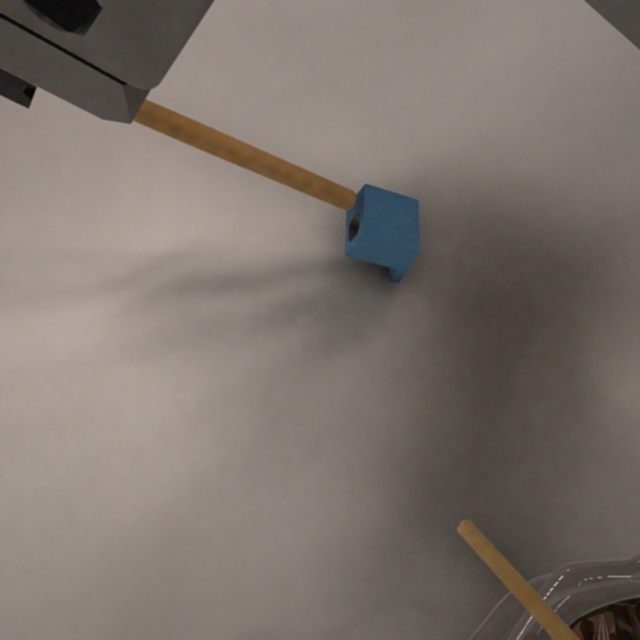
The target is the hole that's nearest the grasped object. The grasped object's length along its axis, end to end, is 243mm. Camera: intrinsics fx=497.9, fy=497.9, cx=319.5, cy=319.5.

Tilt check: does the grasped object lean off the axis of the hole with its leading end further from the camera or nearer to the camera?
Further

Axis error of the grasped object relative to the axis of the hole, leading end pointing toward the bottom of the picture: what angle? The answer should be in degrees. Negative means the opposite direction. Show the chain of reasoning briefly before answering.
Leading end at (352, 201)
50 mm back along its center line: (231, 149)
If it were straight, that would be at (224, 164)
The difference has a component of 15.1 px toward the top of the picture
At about 2.97 px/mm, that's 15.1 / 2.97 = 5.1 mm
Its rear end leans asin(5.1 / 50) = 6° that way, so its leading end points toward the bottom of the picture
Final answer: 6
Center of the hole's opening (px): (354, 227)
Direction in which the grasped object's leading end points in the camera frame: [0.85, 0.25, 0.46]
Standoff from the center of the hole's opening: 3.5 mm
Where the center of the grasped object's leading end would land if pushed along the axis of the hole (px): (360, 204)
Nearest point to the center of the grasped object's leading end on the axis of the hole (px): (345, 225)
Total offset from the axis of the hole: 9.2 mm
